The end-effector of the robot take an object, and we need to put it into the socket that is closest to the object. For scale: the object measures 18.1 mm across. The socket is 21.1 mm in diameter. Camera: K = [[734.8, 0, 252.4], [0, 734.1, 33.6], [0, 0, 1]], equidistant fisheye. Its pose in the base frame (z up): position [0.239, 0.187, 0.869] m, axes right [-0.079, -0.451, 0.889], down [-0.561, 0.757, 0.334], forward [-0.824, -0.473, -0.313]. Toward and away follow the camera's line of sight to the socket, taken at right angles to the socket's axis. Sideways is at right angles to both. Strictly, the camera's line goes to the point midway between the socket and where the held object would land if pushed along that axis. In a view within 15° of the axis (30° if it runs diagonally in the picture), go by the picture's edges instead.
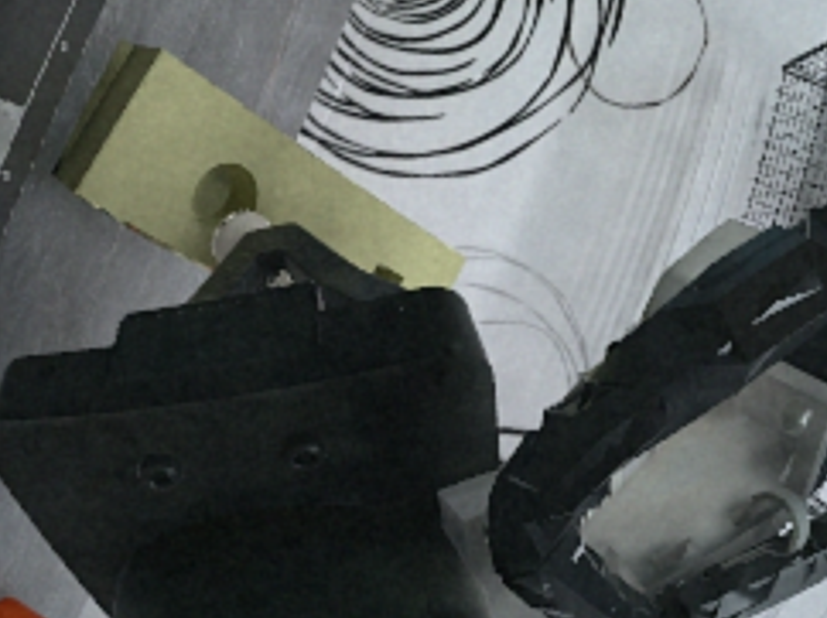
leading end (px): (238, 238)
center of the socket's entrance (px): (226, 198)
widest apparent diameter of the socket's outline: 73 px
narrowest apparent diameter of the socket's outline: 63 px
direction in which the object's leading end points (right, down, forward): [-0.50, -0.12, 0.86]
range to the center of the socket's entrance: 21.3 cm
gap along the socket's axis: 6.4 mm
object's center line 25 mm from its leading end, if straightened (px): (284, 264)
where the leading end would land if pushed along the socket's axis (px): (227, 232)

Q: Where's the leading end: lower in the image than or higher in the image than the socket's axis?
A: lower

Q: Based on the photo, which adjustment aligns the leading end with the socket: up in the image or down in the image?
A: up

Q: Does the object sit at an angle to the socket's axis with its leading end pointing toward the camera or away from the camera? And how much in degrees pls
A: toward, 3°

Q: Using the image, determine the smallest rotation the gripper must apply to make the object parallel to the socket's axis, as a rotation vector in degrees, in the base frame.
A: [2, 4, -3]

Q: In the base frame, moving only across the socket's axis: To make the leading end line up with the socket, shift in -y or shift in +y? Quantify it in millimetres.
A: -y, 7.4 mm

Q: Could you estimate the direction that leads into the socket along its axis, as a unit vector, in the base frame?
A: [-0.66, -0.22, -0.72]

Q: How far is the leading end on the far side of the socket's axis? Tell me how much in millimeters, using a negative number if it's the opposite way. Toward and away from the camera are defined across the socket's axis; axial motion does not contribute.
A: 5.9

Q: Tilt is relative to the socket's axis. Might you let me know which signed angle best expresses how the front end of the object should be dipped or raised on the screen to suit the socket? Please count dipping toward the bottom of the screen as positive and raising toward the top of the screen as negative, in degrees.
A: +4°

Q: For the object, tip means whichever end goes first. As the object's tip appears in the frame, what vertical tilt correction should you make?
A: Tip tilted down

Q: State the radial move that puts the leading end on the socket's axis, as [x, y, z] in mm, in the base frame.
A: [6.3, -7.4, -3.5]
